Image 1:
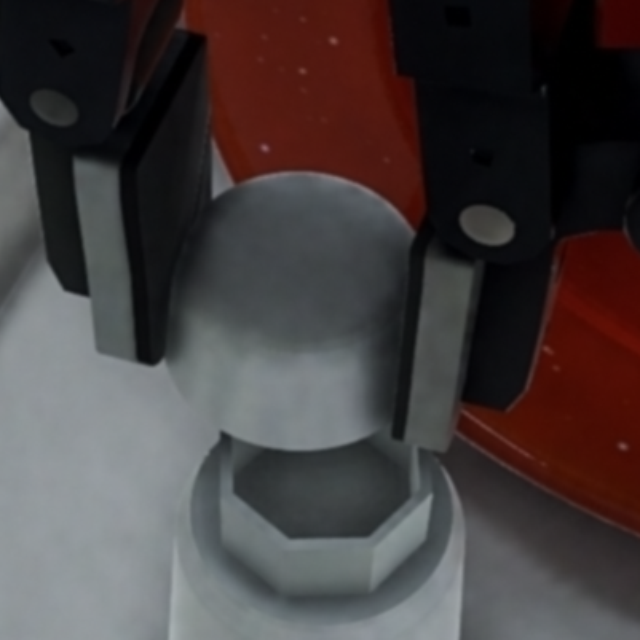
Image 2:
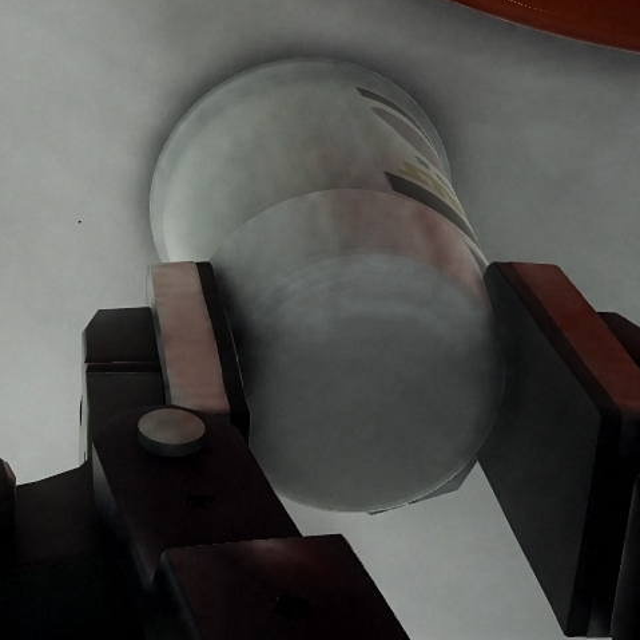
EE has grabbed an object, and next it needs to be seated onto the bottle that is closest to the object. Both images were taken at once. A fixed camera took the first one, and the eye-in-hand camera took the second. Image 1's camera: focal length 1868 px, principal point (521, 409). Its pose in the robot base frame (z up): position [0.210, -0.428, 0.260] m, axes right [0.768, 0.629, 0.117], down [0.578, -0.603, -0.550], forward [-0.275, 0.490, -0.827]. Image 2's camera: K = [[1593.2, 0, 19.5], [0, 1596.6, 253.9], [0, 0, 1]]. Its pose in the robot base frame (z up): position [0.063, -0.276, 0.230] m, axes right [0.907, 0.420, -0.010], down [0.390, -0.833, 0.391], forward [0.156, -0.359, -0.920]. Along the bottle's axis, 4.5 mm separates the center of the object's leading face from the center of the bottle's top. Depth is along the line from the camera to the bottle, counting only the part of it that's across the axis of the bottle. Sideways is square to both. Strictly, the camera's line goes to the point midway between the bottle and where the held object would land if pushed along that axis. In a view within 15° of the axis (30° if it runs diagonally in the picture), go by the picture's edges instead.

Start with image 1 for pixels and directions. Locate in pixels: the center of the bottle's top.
(325, 457)

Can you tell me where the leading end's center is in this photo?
(299, 337)

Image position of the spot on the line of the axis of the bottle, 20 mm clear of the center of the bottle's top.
(331, 360)

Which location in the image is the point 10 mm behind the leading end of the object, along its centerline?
(301, 286)

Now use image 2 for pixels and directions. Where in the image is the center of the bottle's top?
(387, 413)

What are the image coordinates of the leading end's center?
(336, 330)

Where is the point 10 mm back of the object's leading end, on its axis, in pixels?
(353, 373)

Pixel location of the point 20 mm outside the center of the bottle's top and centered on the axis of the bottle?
(427, 510)

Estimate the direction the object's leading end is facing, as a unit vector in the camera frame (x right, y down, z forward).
[0.01, -0.38, 0.92]

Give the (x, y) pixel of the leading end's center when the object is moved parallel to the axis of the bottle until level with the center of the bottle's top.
(329, 312)

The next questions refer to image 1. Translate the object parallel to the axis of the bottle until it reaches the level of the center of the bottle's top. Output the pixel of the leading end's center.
(298, 358)

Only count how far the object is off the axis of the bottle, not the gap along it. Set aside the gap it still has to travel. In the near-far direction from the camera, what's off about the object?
It's too far from the camera.

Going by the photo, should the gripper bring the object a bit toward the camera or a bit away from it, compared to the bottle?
A bit toward the camera, 14.0 mm.

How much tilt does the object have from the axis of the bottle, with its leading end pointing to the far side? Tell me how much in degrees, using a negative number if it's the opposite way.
0

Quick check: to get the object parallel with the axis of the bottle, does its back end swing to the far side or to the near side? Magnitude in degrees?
0°
